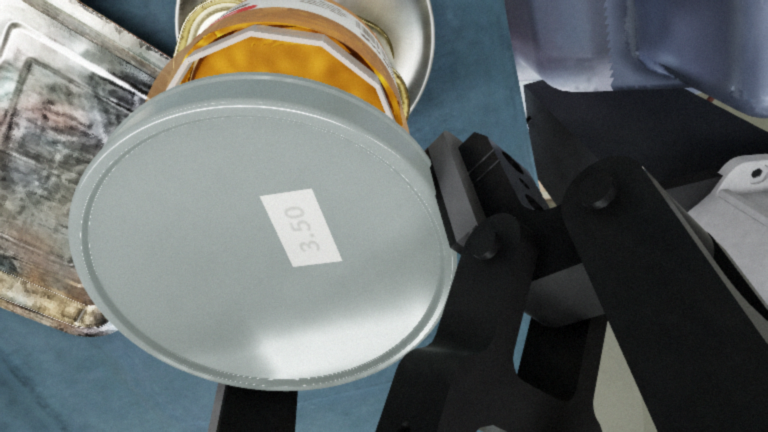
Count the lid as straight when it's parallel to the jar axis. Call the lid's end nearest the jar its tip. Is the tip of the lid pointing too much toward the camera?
Yes
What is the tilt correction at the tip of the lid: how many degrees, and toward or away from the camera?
6° away from the camera
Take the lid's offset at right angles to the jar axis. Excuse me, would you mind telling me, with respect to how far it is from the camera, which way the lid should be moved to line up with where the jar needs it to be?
Nearer the camera
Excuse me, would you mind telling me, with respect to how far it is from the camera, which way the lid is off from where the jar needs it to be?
Too far from the camera
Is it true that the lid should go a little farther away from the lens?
No
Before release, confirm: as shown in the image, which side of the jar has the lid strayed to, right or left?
Right
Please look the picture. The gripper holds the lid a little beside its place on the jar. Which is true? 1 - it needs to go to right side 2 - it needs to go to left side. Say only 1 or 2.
2
